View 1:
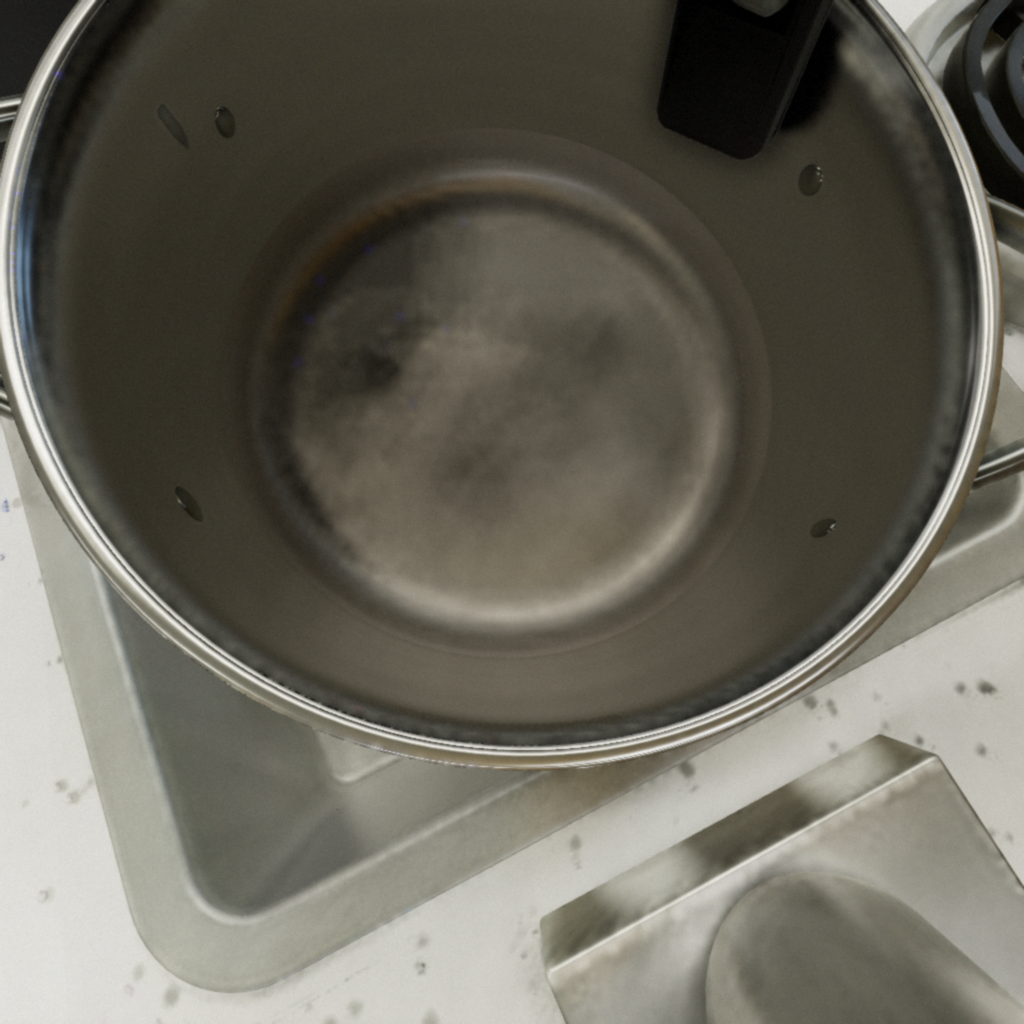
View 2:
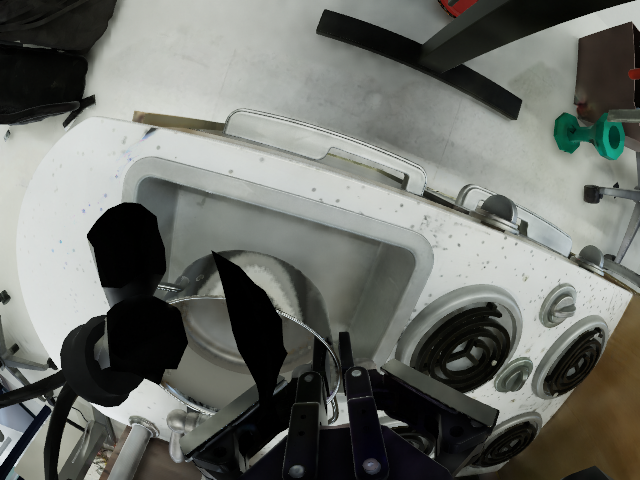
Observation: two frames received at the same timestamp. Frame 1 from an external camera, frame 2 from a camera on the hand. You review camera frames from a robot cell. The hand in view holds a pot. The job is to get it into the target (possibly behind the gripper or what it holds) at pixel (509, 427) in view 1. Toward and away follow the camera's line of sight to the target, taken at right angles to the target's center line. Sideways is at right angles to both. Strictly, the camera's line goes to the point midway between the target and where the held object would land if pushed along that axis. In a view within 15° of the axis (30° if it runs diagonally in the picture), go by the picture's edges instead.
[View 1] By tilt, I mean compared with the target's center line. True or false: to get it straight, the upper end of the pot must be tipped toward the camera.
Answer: False

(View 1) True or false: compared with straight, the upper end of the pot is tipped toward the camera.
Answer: True

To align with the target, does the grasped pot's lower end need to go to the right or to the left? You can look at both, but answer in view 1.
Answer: Right

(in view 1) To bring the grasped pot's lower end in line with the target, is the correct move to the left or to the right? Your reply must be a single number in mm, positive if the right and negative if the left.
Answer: 1

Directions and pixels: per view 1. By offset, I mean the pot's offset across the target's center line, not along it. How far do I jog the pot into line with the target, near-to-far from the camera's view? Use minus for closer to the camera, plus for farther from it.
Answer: -1 mm

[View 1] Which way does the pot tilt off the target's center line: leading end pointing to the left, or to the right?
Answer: Left

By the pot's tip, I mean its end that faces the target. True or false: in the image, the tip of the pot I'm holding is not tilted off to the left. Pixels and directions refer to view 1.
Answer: False
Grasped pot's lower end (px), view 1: (504, 400)
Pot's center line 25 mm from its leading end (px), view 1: (513, 357)
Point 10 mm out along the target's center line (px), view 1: (508, 411)
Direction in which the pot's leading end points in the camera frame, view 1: [-0.09, 0.13, 0.99]
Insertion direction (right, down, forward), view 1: [0.03, 0.24, 0.97]
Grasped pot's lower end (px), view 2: (249, 312)
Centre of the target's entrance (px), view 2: (253, 304)
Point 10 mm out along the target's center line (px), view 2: (250, 311)
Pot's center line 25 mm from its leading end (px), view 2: (244, 335)
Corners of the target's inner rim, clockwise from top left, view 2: (138, 172), (422, 253), (352, 396), (131, 335)
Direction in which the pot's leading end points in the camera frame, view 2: [-0.02, -0.47, 0.88]
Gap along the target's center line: 14 mm
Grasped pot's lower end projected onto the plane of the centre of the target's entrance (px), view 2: (253, 302)
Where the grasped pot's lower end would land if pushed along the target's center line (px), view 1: (506, 423)

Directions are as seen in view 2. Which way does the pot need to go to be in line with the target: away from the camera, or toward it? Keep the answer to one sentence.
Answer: It needs to go away from the camera.

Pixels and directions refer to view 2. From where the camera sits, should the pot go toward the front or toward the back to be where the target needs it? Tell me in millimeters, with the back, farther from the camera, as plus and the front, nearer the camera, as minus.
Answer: +1 mm
